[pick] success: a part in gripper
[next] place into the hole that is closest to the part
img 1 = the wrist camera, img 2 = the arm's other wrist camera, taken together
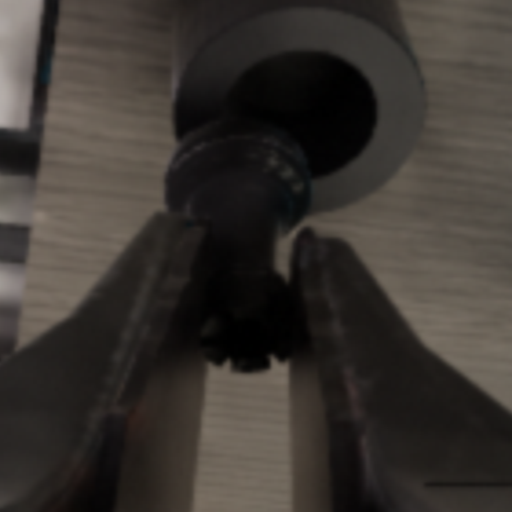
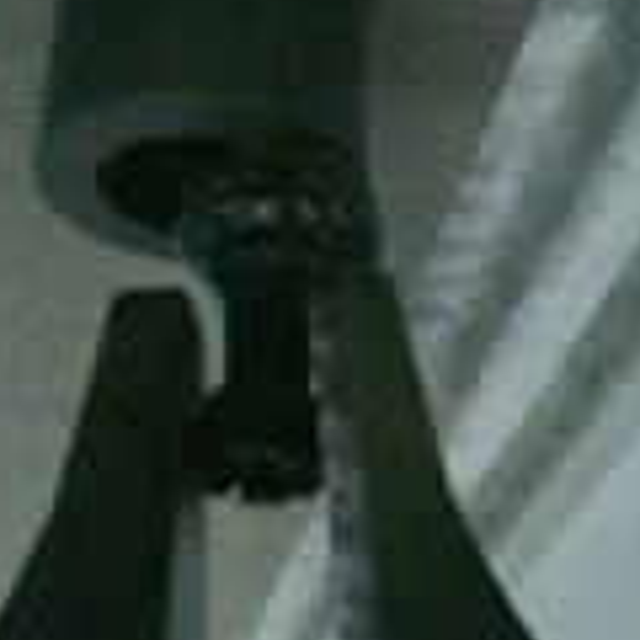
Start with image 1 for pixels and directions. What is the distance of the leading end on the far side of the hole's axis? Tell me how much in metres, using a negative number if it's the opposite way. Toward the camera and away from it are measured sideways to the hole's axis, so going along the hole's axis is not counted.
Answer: 0.0040
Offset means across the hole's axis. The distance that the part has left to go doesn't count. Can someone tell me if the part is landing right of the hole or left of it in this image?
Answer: It's landing left of it.
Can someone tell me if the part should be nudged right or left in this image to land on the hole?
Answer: It should be nudged right.
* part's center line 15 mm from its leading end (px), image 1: x=242, y=258
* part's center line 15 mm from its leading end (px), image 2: x=270, y=349
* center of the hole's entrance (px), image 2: x=200, y=189
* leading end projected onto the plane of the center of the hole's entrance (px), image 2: x=286, y=164
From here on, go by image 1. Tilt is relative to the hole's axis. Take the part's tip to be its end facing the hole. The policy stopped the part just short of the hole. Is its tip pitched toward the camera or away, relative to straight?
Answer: Its tip is pitched toward the camera.
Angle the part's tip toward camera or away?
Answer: away
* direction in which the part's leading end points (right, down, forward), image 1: [-0.01, -0.64, 0.76]
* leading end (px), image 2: x=283, y=204
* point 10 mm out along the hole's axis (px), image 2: x=191, y=286
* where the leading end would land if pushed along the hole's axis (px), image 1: x=234, y=151
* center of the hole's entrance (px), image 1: x=299, y=117
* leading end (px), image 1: x=235, y=170
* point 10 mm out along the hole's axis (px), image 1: x=306, y=164
